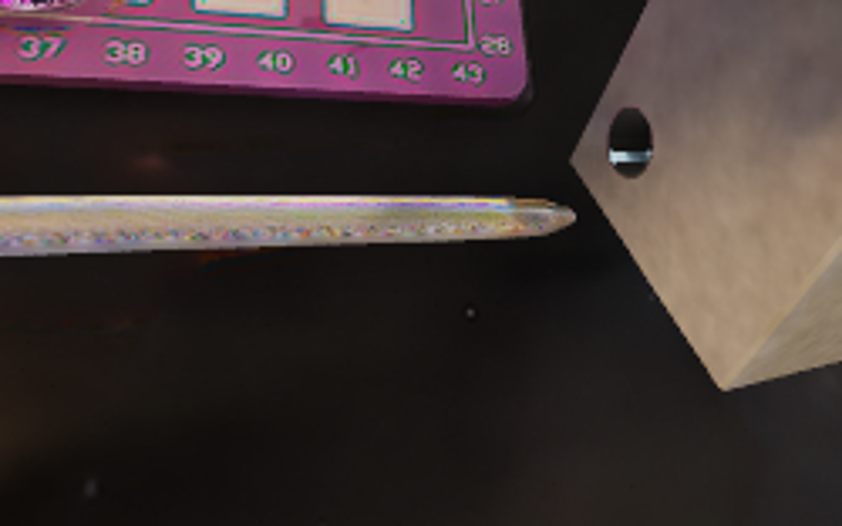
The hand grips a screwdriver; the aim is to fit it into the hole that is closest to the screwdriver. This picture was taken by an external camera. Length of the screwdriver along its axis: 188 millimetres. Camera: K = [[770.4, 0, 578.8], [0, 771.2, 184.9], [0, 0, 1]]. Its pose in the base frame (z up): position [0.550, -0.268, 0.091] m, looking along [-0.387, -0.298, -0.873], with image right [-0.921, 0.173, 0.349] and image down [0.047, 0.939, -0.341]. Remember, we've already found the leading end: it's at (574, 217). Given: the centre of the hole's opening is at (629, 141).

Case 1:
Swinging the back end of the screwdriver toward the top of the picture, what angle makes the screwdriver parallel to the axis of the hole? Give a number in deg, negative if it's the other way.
-3
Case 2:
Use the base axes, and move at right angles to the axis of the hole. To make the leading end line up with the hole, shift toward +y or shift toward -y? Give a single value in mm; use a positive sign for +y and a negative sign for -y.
-7.1
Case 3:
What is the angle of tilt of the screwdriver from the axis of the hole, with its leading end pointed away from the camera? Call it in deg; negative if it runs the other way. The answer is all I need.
-9
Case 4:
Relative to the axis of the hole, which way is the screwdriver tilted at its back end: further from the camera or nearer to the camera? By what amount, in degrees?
9 degrees further
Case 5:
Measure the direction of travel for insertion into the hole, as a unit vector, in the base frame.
[-0.98, -0.06, -0.21]
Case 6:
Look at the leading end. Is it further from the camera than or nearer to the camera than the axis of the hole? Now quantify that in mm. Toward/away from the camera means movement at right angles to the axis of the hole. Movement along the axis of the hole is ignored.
1.0 mm further
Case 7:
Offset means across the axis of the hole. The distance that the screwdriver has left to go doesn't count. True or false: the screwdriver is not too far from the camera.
False
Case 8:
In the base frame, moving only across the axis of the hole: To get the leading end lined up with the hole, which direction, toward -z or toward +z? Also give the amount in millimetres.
3.6 mm +z
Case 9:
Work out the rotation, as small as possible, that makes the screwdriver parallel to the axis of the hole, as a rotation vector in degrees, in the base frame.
[-1, -8, 6]
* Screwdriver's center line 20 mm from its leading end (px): (379, 216)
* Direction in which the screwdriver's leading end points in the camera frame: [0.90, 0.02, 0.44]
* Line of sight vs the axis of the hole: 51 degrees
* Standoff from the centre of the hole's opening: 6.7 mm
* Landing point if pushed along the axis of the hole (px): (625, 214)
